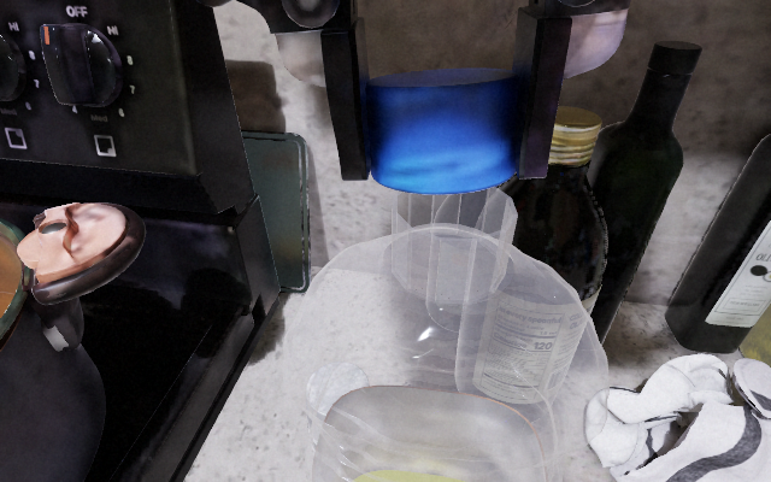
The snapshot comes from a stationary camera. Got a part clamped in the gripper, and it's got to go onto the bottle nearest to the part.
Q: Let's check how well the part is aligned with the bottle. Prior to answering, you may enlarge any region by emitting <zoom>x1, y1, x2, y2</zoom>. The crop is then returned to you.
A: <zoom>280, 0, 590, 310</zoom>
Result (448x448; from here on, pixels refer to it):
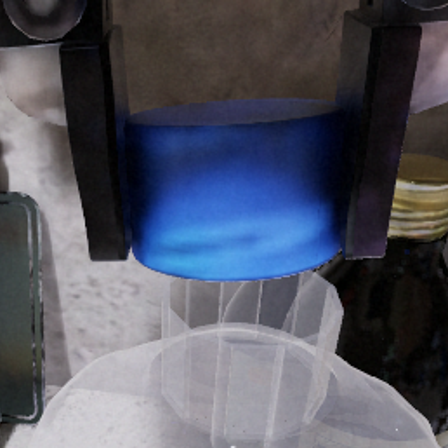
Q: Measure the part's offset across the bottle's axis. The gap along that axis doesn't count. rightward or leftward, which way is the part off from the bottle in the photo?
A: leftward
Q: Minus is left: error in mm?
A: -4 mm
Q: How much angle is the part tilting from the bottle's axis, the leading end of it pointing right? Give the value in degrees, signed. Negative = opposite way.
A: 5
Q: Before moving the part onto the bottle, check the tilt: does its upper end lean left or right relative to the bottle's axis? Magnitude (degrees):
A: Left, 5 deg
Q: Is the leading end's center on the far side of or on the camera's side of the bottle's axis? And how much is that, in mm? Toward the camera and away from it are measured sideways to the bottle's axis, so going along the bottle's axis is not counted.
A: Far side, 7 mm
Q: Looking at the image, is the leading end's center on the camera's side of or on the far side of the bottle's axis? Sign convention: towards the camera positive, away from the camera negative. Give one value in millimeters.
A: -7
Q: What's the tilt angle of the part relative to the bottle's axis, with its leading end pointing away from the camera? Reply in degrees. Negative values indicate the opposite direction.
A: -9
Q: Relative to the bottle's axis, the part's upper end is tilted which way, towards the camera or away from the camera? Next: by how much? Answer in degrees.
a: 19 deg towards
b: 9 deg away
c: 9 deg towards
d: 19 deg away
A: b
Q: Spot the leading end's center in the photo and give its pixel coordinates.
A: (234, 247)
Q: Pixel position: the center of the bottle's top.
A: (250, 296)
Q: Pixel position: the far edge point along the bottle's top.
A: (253, 254)
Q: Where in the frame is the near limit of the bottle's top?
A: (246, 350)
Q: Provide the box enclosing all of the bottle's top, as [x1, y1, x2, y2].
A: [161, 254, 342, 349]
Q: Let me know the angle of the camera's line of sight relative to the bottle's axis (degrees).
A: 59 deg
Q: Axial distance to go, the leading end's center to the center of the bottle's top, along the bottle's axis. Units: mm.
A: 7 mm
